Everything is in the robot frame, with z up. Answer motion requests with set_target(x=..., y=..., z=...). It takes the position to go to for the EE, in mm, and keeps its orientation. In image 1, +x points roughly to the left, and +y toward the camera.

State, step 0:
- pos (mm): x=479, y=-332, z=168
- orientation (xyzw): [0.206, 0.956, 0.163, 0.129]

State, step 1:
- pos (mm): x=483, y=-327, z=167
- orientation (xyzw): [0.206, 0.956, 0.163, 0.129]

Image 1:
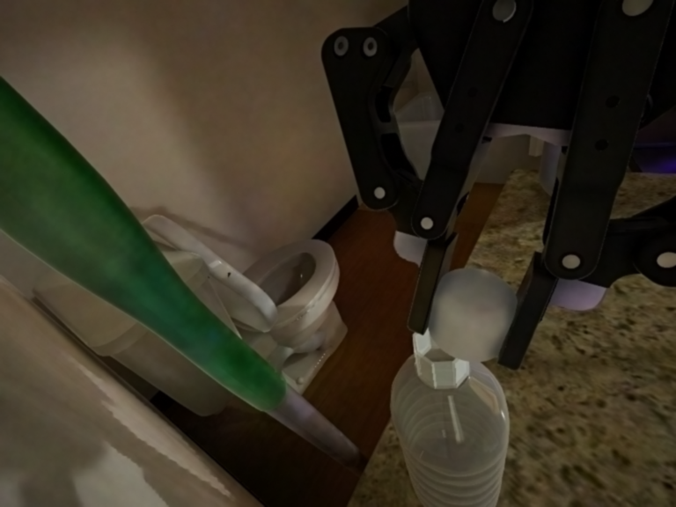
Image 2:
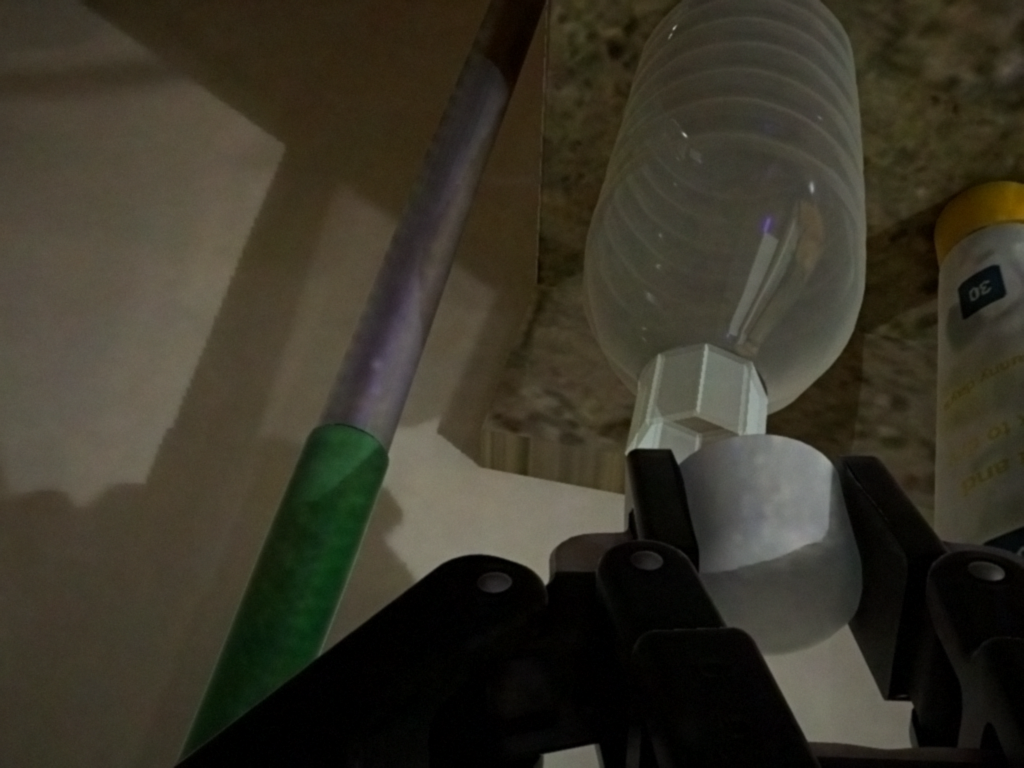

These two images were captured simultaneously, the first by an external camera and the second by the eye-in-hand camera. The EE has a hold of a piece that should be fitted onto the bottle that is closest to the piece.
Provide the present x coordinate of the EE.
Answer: 483 mm
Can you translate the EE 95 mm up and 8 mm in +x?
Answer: set_target(x=491, y=-327, z=262)
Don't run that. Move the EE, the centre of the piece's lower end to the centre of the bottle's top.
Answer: set_target(x=493, y=-329, z=158)
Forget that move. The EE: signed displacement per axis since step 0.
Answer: x=4, y=5, z=-1
